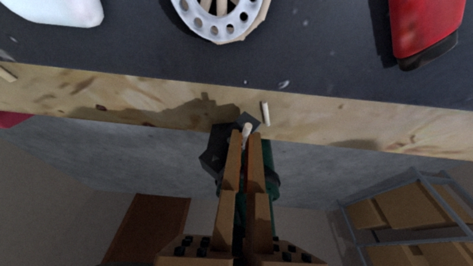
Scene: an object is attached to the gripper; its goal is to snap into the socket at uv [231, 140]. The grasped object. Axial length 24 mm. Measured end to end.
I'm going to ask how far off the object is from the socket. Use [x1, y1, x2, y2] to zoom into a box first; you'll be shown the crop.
[180, 110, 280, 210]
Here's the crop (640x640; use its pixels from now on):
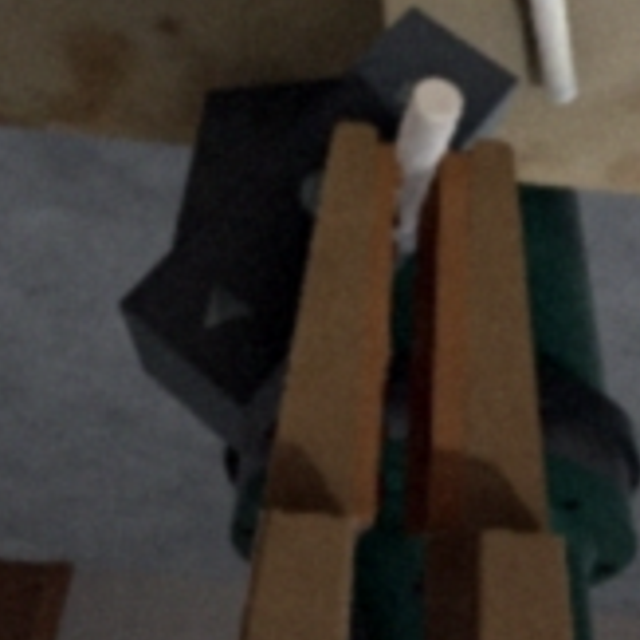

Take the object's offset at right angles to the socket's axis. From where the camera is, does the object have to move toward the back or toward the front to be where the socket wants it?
back

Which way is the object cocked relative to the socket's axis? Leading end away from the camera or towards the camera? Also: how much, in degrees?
3° towards

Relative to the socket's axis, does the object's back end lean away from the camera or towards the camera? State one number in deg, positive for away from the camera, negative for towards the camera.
3
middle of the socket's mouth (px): (327, 193)
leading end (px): (397, 216)
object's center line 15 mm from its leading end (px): (420, 146)
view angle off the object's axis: 29°
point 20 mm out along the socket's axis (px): (343, 101)
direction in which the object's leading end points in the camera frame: [-0.12, 0.53, 0.84]
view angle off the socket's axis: 26°
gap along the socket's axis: 0.7 mm
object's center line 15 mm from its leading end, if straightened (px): (419, 153)
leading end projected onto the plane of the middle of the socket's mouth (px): (396, 218)
